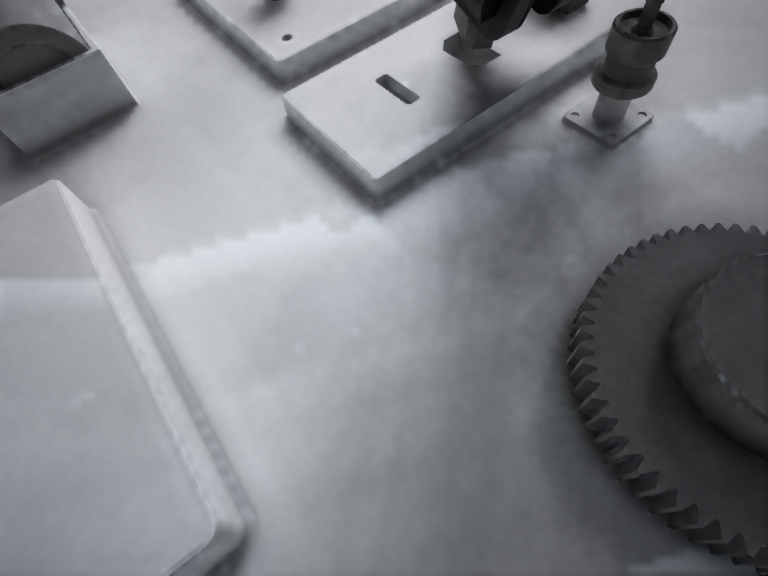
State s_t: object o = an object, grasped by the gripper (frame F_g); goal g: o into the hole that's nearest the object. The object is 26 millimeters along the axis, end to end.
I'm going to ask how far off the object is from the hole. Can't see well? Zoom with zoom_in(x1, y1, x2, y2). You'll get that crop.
zoom_in(430, 0, 530, 100)
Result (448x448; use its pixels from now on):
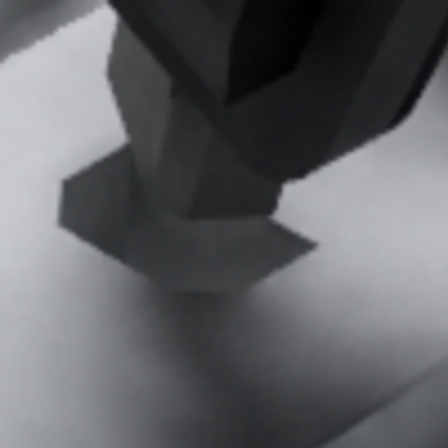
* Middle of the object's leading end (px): [185, 132]
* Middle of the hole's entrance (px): [167, 222]
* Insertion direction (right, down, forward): [0.11, 0.51, 0.85]
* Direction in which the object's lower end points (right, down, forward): [-0.06, 0.38, 0.92]
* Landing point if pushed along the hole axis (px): [180, 205]
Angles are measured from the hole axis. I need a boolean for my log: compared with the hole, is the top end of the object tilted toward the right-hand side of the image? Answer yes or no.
yes
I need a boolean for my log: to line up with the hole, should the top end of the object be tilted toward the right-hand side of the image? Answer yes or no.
no
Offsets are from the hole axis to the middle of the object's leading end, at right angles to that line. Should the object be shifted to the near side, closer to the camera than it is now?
Yes
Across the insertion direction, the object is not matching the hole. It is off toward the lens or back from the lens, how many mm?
Back from the lens, 2.0 mm.
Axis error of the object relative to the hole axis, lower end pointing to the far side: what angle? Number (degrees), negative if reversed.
+7
